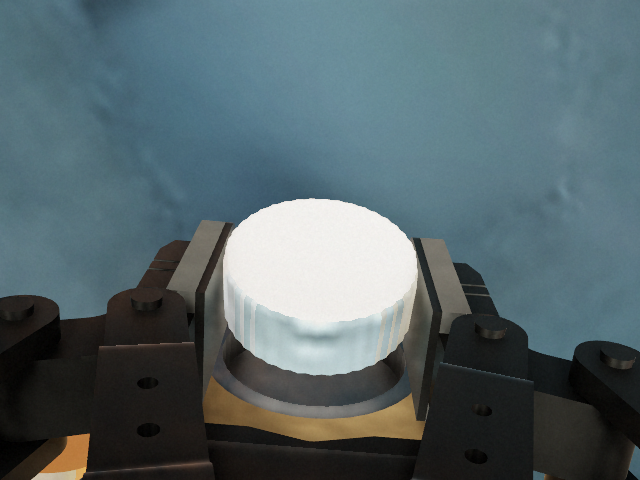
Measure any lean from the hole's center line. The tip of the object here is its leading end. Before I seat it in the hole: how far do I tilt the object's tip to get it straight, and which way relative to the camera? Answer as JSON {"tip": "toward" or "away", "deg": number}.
{"tip": "toward", "deg": 15.8}
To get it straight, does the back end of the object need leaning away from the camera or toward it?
Away from the camera
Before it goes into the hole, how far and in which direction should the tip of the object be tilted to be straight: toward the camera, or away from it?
15.8° toward the camera
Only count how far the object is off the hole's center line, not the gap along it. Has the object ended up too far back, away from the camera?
No
